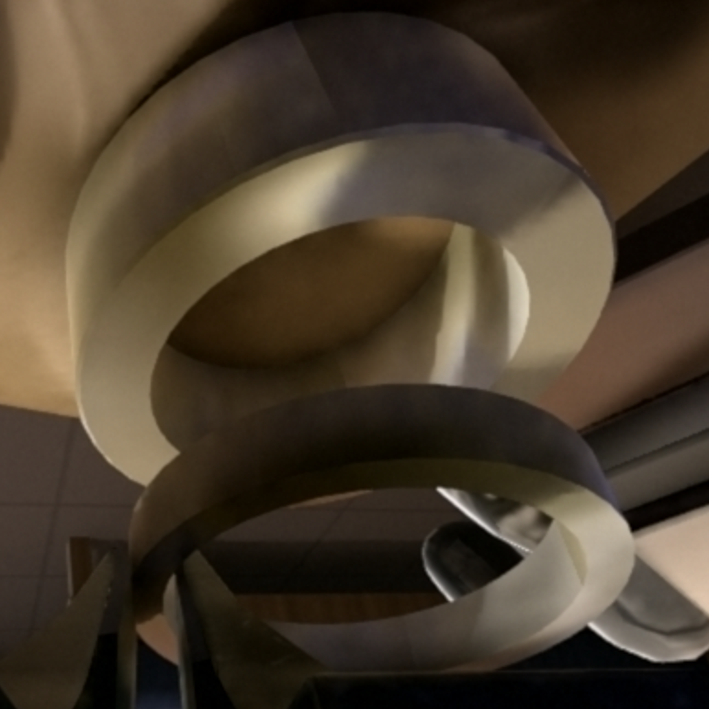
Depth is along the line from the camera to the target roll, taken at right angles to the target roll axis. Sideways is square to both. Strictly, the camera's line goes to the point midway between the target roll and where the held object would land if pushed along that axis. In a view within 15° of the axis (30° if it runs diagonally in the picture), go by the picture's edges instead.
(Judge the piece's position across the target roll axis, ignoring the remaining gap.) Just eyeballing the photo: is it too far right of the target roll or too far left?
It's too far left.
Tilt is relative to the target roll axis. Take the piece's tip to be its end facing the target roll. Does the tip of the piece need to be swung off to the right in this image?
No.
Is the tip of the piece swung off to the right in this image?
Yes.
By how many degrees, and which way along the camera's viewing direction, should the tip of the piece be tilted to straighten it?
6° toward the camera
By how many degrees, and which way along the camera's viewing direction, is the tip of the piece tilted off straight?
6° away from the camera
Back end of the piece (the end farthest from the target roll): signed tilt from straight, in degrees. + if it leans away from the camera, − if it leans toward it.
-6°
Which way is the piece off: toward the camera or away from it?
Away from the camera, 12.9 mm.
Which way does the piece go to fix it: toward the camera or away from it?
Toward the camera, 12.9 mm.
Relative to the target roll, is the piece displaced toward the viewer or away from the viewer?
Away from the viewer
